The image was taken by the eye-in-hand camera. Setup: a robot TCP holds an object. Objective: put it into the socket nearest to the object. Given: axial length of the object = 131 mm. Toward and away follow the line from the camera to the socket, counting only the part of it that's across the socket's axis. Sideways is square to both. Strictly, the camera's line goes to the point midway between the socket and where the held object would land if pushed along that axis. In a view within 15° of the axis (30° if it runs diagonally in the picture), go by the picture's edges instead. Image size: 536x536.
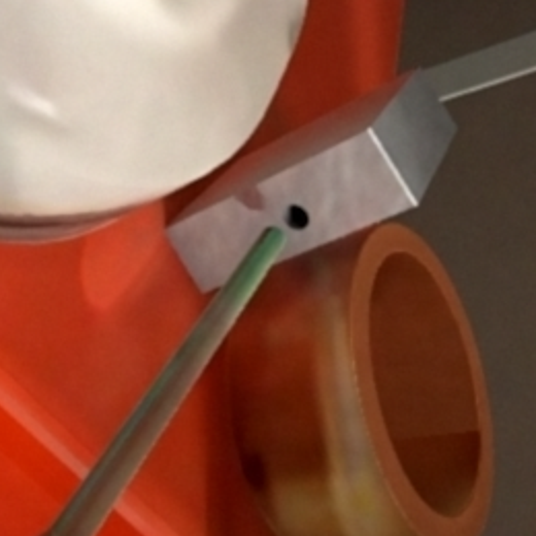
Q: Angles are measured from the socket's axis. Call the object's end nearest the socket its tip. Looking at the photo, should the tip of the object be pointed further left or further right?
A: It should be pointed further right.

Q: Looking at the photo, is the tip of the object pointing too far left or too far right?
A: It's pointing too far left.

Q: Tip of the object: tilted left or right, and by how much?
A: Left by 3°

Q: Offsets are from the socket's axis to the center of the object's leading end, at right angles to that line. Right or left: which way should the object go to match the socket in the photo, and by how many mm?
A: Right, 1 mm

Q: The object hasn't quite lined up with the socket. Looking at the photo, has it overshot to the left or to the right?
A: It has overshot to the left.

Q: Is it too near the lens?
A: No

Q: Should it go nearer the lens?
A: Yes
